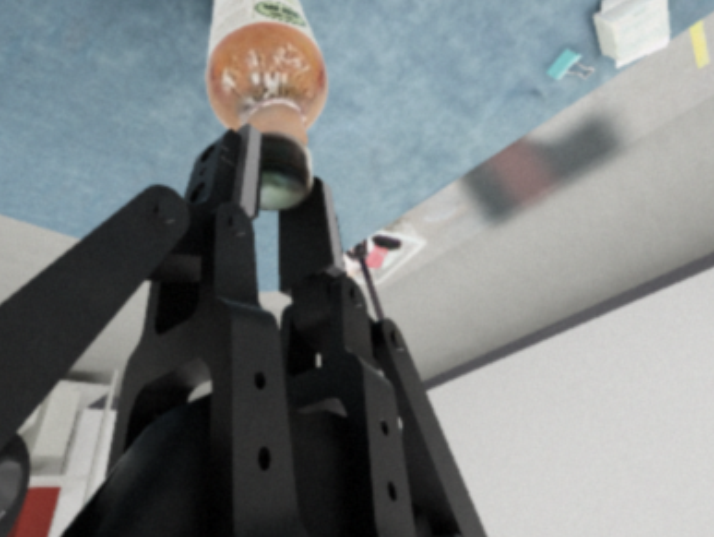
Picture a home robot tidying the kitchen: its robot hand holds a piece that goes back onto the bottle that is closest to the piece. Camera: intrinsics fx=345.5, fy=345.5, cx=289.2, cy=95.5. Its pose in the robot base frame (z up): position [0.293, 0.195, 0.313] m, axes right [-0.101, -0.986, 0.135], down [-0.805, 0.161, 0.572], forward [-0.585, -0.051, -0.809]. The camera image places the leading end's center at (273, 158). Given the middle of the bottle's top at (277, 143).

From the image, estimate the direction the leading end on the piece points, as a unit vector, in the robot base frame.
[0.01, -0.15, -0.99]

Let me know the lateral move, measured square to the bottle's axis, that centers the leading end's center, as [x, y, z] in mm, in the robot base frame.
[-3.5, -2.6, 0.0]

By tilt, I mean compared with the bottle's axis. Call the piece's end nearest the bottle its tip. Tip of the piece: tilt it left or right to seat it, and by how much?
Left by 9°

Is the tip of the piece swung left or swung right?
It's swung right.

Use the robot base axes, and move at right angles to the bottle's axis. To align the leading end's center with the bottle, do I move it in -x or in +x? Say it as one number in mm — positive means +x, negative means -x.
-3.5

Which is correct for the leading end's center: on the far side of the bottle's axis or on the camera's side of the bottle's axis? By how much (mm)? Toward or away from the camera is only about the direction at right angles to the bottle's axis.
3.4 mm to the camera's side

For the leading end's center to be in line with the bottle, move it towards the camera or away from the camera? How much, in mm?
3.4 mm away

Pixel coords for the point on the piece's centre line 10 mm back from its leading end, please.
(271, 178)

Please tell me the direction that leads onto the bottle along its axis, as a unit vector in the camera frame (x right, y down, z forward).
[-0.14, -0.57, 0.81]

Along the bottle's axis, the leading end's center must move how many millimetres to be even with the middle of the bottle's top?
11.5 mm

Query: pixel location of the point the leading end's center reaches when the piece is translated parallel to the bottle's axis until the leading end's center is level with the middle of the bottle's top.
(270, 138)
